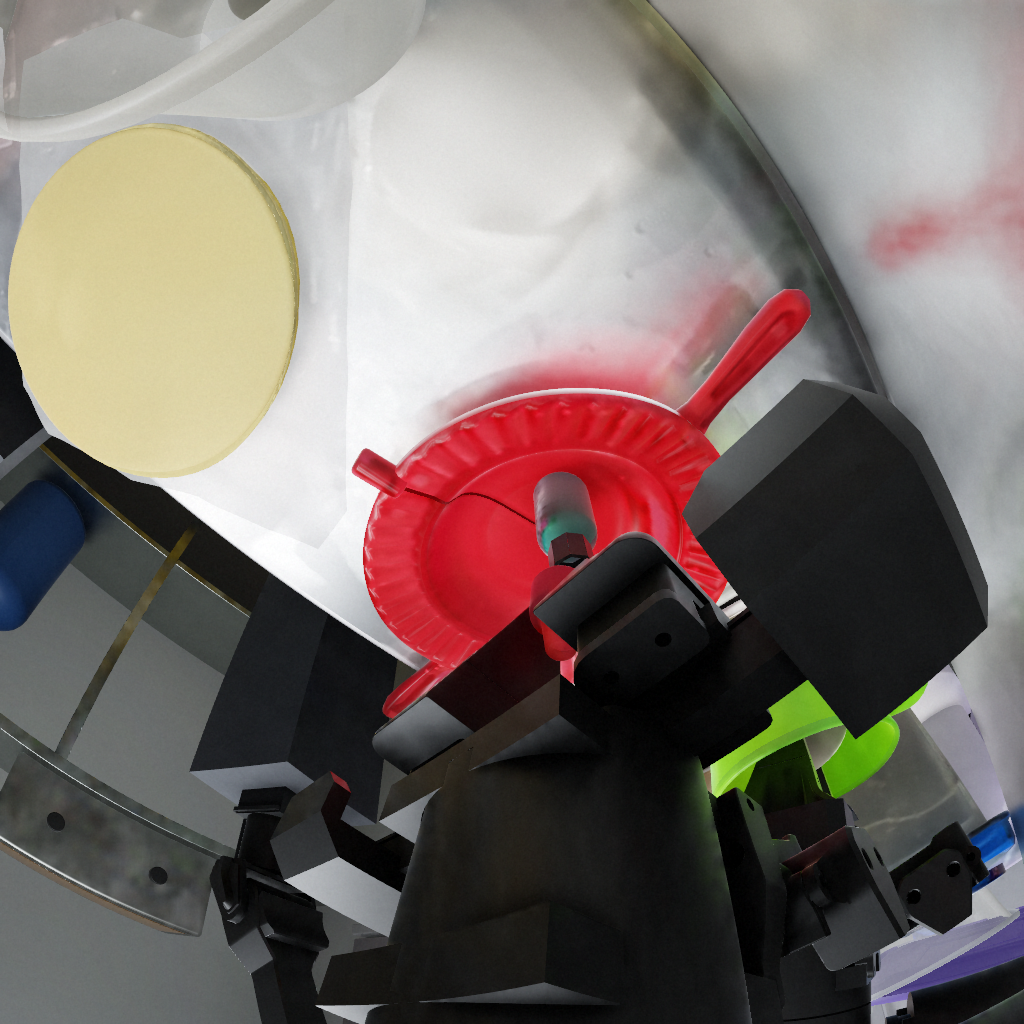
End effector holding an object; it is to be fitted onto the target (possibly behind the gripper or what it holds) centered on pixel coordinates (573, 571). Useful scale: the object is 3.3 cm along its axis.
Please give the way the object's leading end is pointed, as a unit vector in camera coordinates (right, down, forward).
[0.06, -0.40, 0.91]

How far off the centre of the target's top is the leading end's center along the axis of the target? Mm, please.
10 mm

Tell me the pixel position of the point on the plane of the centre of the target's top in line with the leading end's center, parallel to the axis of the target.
(558, 571)

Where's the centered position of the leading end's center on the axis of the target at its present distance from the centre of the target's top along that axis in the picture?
(577, 589)

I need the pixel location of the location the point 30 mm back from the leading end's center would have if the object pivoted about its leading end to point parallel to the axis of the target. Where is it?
(572, 655)

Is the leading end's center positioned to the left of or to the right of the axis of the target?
Left

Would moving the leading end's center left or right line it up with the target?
Right

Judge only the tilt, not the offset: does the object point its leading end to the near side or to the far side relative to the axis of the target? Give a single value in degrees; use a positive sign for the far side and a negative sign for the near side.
11.4

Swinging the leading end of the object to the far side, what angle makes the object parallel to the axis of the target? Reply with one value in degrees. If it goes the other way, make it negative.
-11.4

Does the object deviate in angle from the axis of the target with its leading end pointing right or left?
Right

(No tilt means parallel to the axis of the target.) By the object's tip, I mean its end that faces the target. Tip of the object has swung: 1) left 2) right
2

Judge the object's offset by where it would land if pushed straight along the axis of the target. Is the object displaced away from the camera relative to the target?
No

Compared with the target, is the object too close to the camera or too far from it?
Too close
